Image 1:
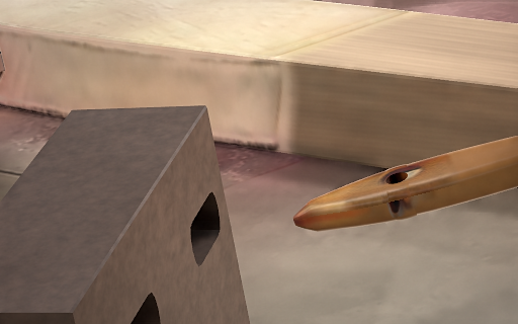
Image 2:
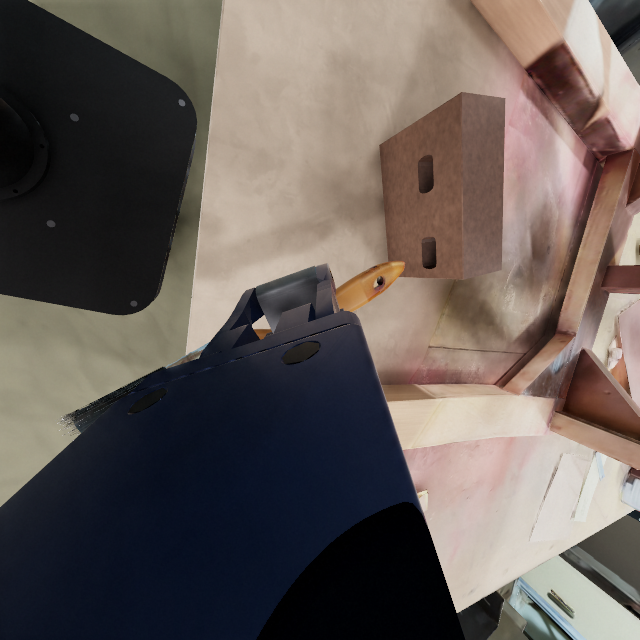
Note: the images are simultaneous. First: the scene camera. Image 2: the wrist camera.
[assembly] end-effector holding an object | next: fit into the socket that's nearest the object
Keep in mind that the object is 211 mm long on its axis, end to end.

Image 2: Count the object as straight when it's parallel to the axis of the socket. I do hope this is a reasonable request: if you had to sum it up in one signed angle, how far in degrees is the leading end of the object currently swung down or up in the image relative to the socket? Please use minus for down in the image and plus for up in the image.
+15°
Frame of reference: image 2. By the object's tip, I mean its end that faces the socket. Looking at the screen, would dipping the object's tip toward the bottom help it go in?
Yes
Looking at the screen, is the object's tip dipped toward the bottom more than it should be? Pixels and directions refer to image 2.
No
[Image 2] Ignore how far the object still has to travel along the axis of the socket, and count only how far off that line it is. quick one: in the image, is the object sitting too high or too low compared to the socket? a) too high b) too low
b
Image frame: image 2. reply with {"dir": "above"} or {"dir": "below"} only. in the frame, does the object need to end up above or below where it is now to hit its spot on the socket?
{"dir": "above"}
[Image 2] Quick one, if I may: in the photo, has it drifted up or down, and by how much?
Down, 4.0 mm
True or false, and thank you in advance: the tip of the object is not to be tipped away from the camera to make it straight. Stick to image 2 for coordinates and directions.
True
